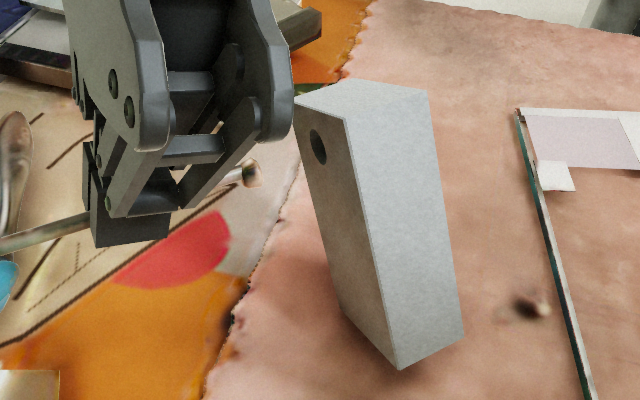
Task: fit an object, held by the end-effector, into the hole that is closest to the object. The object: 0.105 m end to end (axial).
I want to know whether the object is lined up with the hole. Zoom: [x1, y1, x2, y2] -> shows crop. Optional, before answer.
[230, 80, 380, 230]
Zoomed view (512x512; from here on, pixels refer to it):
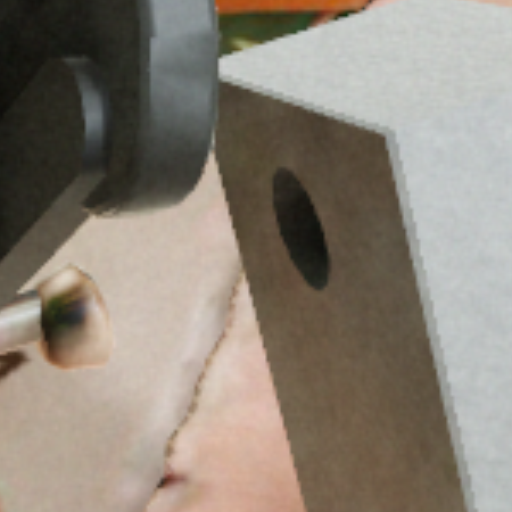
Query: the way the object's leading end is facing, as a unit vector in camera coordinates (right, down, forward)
[0.90, -0.31, 0.32]
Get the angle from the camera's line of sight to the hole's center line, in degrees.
71.5 degrees
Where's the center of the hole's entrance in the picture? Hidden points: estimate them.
[300, 229]
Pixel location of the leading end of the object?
[98, 310]
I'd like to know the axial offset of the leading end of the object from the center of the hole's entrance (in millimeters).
16.4 mm
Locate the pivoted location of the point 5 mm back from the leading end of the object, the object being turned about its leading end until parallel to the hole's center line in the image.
[43, 330]
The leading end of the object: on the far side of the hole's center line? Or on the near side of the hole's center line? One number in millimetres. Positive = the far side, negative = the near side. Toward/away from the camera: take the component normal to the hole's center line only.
8.9
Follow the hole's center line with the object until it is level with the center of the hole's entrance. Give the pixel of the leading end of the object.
[272, 248]
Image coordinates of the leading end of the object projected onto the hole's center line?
[117, 294]
